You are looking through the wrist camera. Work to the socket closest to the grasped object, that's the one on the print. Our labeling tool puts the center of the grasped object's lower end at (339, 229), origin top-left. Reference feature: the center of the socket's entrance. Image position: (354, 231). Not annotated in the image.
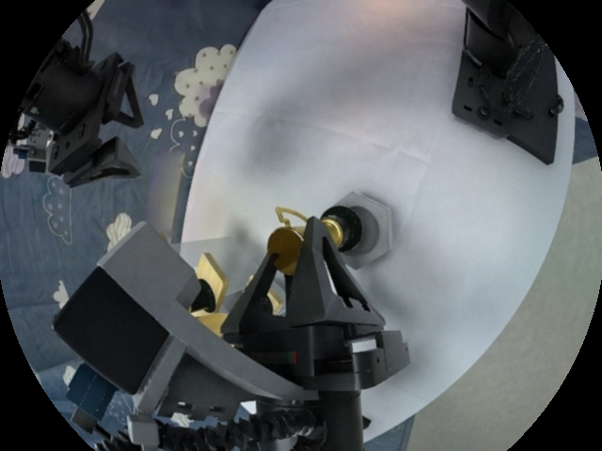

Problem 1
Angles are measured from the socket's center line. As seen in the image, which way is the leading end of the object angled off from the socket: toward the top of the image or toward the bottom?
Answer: top
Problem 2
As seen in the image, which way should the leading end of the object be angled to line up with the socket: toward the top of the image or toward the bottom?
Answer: bottom
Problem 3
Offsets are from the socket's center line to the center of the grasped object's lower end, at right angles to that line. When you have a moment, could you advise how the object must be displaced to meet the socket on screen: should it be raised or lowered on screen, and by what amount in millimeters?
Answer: Lowered, 6.0 mm
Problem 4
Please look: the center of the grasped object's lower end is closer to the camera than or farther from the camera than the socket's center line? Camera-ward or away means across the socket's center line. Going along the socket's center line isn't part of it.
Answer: farther
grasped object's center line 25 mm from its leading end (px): (330, 233)
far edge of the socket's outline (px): (331, 237)
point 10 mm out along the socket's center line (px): (351, 232)
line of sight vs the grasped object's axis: 22 degrees
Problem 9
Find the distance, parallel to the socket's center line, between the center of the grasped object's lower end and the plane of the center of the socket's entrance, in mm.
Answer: Hard to tell at this size: roughly 4 to 26 mm. A closer look would help.
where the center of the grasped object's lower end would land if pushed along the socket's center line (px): (342, 228)
